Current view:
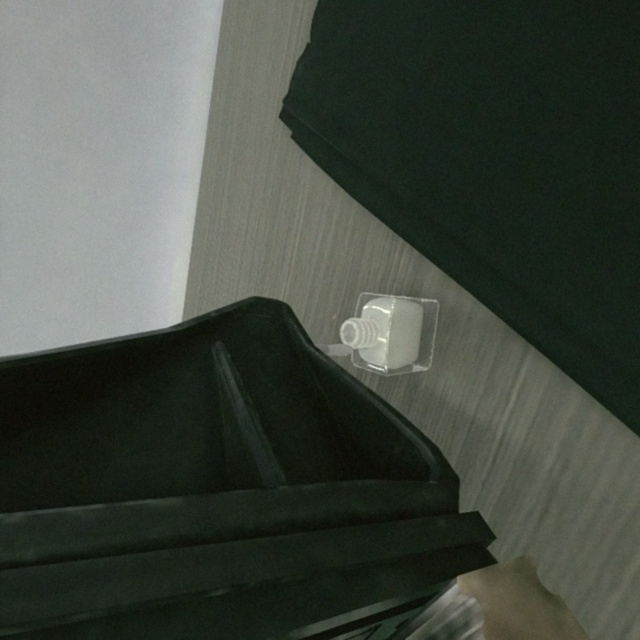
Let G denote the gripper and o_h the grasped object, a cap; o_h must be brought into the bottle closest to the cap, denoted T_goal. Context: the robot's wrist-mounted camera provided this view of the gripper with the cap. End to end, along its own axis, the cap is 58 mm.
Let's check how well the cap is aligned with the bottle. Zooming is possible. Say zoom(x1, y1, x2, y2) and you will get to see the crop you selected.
zoom(290, 310, 390, 410)
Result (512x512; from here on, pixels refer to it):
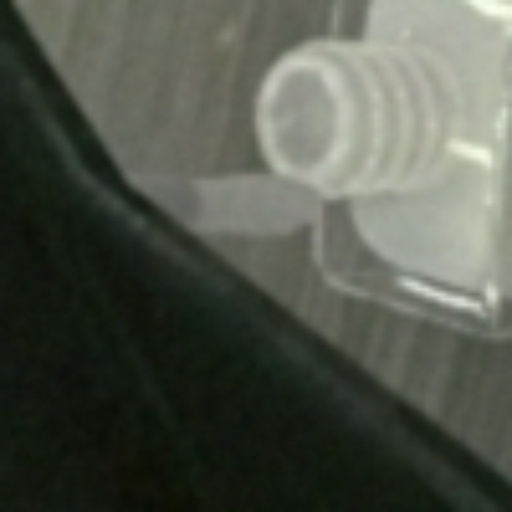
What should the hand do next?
Tilt the cap's rear end 4° toward the viewer, pivoting on its leading end. Move the cap 6.2 mm toward the top of the picture and 1.9 mm away from the viewer. Then push it straight in.
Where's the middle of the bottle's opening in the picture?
(299, 119)
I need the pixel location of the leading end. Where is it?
(313, 202)
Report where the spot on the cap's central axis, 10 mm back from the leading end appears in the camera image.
(203, 205)
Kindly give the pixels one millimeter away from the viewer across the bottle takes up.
9.2
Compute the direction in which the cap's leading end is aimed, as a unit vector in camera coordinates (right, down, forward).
[0.82, 0.03, 0.57]
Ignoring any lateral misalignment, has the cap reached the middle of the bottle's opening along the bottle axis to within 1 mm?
yes
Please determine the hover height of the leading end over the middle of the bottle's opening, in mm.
0.8
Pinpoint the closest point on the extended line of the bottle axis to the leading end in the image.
(292, 119)
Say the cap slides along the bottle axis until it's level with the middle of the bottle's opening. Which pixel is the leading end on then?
(321, 201)
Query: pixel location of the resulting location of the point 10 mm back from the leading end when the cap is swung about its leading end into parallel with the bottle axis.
(210, 208)
